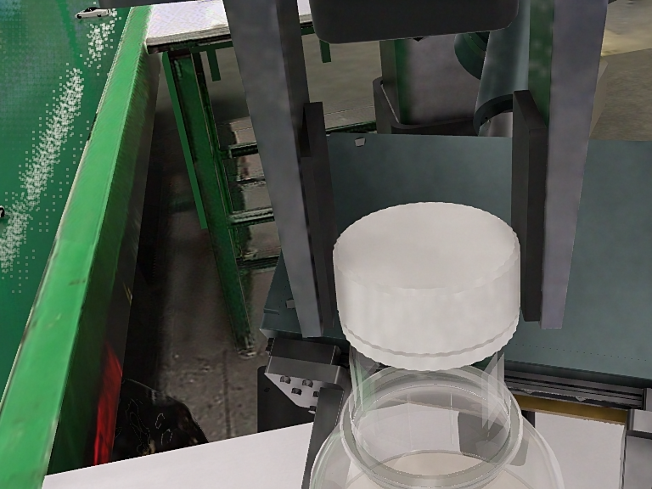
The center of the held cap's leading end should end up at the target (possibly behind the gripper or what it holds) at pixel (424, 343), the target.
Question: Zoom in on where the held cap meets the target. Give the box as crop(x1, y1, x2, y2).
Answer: crop(300, 200, 580, 480)
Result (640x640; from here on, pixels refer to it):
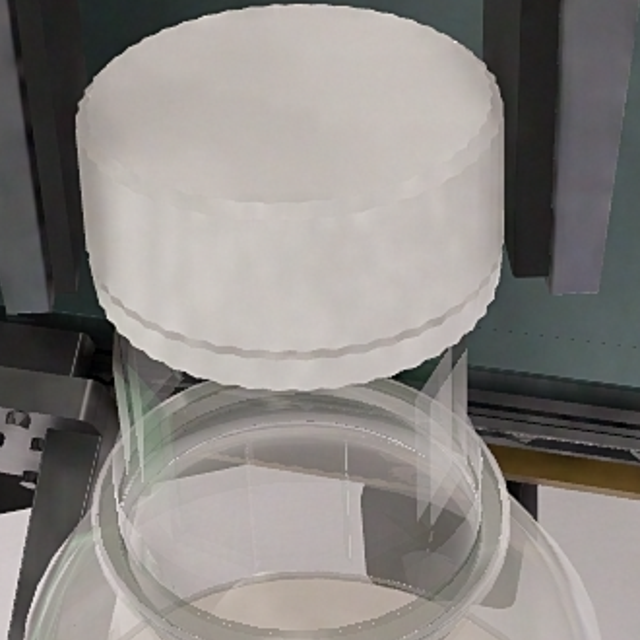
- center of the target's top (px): (285, 327)
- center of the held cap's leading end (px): (293, 263)
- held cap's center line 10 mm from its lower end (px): (289, 173)
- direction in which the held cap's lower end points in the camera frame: [0.11, 0.87, 0.48]
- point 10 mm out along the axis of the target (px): (279, 240)
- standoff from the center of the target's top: 3.2 mm
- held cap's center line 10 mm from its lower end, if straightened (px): (288, 175)
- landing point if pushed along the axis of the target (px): (294, 289)
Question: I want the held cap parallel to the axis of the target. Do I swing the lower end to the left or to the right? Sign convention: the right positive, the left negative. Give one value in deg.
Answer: 1
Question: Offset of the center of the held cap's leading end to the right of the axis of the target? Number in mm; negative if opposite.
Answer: 1.1
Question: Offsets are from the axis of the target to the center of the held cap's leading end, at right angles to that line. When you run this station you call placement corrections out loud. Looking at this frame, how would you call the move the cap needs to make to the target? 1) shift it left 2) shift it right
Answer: 1
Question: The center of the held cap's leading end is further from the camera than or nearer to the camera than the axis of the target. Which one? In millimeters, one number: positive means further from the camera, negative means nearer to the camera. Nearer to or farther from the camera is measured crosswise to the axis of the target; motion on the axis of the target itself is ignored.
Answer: 5.7
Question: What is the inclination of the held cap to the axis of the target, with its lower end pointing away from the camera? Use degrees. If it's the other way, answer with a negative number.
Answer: -2
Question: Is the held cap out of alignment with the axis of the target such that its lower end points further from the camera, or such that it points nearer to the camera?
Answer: nearer
